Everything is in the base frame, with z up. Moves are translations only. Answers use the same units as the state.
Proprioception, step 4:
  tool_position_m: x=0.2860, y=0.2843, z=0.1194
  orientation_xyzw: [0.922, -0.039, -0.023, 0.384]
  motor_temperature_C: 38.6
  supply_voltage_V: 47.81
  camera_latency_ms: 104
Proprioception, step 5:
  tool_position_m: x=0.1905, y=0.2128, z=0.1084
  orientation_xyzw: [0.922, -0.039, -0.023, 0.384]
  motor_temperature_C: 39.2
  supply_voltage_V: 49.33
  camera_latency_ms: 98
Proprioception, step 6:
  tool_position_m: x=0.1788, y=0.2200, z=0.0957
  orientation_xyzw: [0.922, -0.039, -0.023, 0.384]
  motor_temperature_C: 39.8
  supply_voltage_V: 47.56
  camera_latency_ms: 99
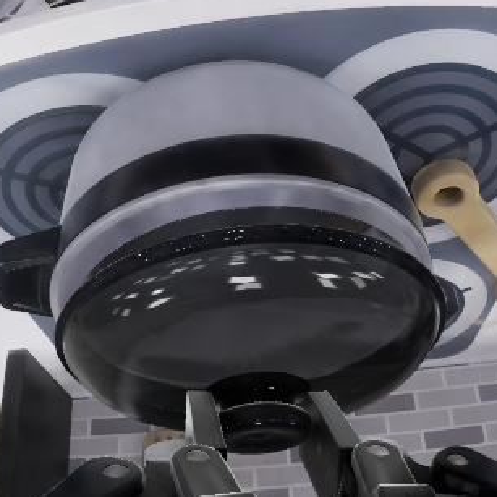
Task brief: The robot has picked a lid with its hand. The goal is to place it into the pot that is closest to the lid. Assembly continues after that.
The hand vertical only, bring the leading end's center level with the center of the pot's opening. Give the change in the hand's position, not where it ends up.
x=0.0000, y=0.0000, z=-0.0050
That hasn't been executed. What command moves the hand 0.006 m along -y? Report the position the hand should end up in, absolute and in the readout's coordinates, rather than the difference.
x=0.1788, y=0.2140, z=0.0957
